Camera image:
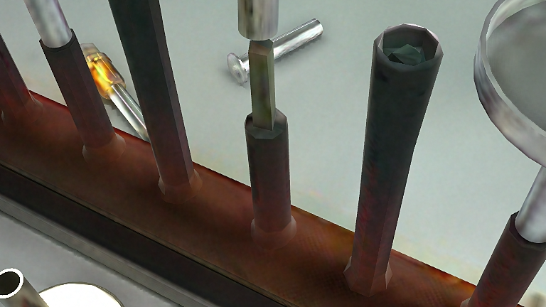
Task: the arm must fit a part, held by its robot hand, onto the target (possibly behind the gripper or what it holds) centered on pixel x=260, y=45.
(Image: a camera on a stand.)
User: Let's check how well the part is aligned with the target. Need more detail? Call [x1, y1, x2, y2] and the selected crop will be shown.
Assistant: [190, 0, 290, 100]
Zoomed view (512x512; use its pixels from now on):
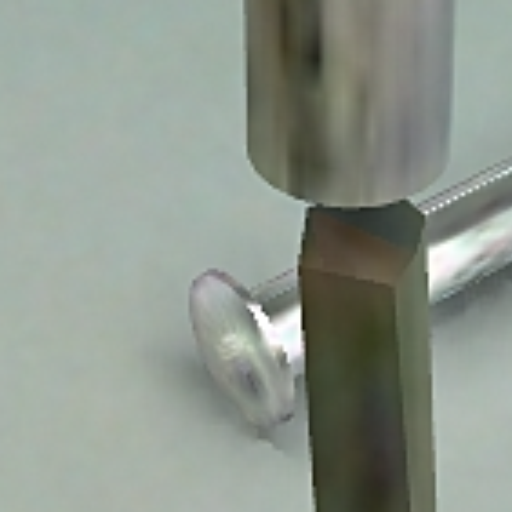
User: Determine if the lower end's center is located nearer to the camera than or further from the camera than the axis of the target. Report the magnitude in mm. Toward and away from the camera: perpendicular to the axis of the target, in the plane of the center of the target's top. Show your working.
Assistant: Lower end at (349,146), target at (360,230)
Gap along the axis ≈ 7.4 mm
Pushed straight on, it lands at (357,236)
Its miss has a component of 5.9 px nearer to the camera
Scale that way ≈ 11.26 px/mm
Offset = 5.9 / 11.26 = 0.5 mm
Answer: Nearer, 0.5 mm
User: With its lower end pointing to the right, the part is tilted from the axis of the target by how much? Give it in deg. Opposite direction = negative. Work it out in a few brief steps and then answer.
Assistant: Lower end at (349,146)
10 mm back along its center line: (351,2)
If it were straight, that would be at (336,16)
The difference has a component of 15.8 px to the right
At about 17.24 px/mm, that's 15.8 / 17.24 = 0.9 mm
Its back end leans asin(0.9 / 10) = 5° that way, so its lower end points to the left
Answer: -5
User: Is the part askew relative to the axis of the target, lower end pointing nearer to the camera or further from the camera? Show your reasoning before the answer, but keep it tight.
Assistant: Lower end at (349,146)
10 mm back along its center line: (351,2)
If it were straight, that would be at (336,16)
The difference has a component of 14.4 px further from the camera
At about 11.37 px/mm, that's 14.4 / 11.37 = 1.3 mm
Its back end leans asin(1.3 / 10) = 7° that way, so its lower end points nearer to the camera
Answer: Nearer
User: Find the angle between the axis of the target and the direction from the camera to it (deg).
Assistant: 46°
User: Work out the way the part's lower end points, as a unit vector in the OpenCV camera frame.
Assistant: [-0.03, 0.70, 0.72]
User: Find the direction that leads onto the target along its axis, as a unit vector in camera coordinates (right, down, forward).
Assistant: [0.05, 0.59, 0.80]
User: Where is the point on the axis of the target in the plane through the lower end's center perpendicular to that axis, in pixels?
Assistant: (351,140)
